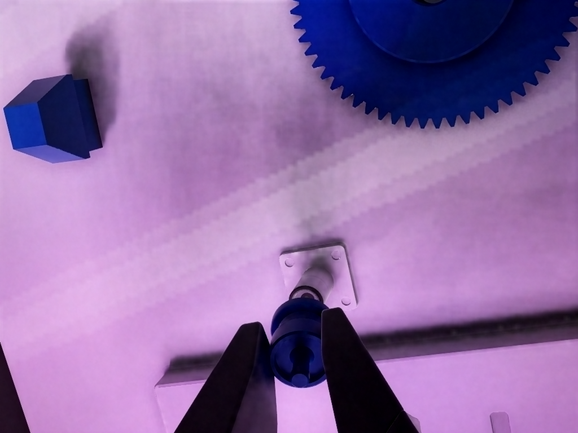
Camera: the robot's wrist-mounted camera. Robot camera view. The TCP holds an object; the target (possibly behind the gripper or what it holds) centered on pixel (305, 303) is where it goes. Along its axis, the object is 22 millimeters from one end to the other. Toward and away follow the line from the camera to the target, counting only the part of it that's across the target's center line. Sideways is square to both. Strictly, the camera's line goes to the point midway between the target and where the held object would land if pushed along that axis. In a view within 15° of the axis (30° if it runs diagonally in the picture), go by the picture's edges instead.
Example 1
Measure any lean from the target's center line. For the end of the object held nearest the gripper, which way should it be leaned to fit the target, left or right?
left
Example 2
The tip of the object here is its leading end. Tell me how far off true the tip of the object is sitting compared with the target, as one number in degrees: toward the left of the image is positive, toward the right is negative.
11°
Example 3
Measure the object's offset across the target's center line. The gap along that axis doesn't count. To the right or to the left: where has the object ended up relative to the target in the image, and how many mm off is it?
To the right, 2 mm
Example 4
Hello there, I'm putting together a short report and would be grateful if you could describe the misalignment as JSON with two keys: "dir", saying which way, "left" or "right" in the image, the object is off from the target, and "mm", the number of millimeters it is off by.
{"dir": "right", "mm": 2}
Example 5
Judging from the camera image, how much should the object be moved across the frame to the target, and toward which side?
2 mm toward the left
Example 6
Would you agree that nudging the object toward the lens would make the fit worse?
No
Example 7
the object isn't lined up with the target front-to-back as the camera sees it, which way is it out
back, away from the camera
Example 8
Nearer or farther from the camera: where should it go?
nearer
